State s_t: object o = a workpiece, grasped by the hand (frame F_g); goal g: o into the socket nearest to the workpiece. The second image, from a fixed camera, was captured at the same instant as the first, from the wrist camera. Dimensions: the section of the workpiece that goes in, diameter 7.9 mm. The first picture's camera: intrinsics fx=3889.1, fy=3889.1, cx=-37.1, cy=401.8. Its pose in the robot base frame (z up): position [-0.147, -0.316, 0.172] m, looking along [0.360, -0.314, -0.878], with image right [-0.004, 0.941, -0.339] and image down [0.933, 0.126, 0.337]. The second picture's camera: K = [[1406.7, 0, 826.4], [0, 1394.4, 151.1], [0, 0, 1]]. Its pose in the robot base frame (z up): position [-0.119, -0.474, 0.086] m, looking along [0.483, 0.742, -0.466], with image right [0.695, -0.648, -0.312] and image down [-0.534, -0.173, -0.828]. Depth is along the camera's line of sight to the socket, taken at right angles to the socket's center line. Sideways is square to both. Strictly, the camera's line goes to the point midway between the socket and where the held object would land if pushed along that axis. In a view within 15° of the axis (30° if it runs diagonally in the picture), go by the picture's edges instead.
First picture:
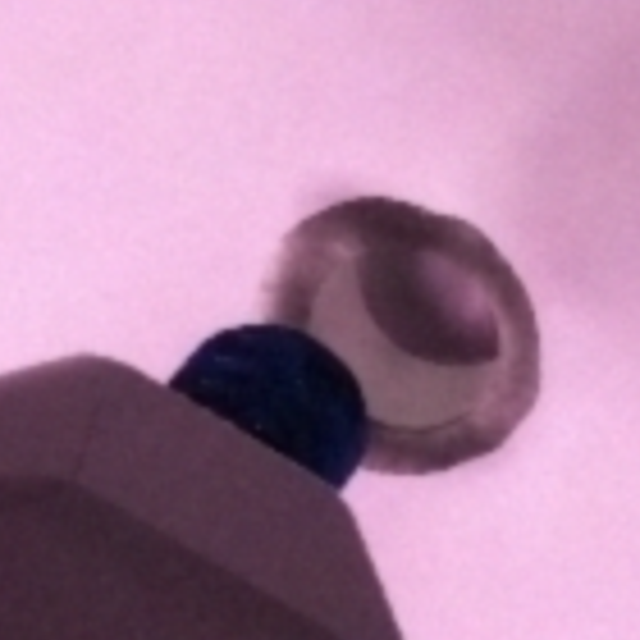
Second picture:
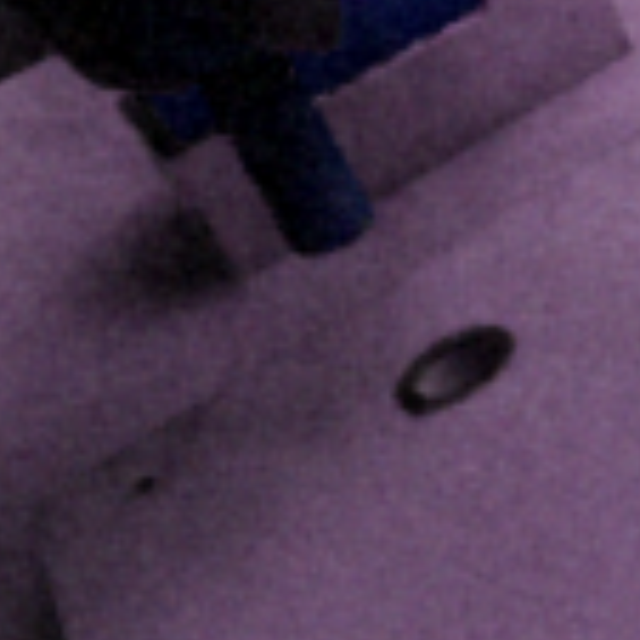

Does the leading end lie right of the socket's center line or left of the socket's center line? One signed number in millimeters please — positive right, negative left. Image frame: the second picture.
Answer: -3.1
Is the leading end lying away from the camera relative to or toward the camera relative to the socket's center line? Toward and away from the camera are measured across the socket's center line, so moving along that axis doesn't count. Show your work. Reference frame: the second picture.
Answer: The second picture: leading end at (336,234), socket at (454,366)
The first picture: leading end at (272,414), socket at (403,341)
Let g be the gap along the axis, d the offset away from the second picture's camera, and s the offset to the right in the second picture
s ≈ -3.1 mm
In the second picture it looks 15.7 mm out along the axis: 0.87 g + 0.49 d + 0.01 s = 15.7
In the first picture it looks -2.4 mm across the axis (right is positive): 0.95 d + 0.31 s = -2.4
Solving: g = 18.9 mm, d = -1.5 mm
Answer: Toward
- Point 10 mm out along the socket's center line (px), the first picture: (345,419)
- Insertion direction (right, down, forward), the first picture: [0.34, -0.34, 0.88]
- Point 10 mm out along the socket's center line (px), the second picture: (408,287)
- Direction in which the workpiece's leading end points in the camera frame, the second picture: [0.29, 0.84, 0.46]
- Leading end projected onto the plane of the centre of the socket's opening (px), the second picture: (429,390)
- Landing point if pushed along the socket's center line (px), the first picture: (389,266)
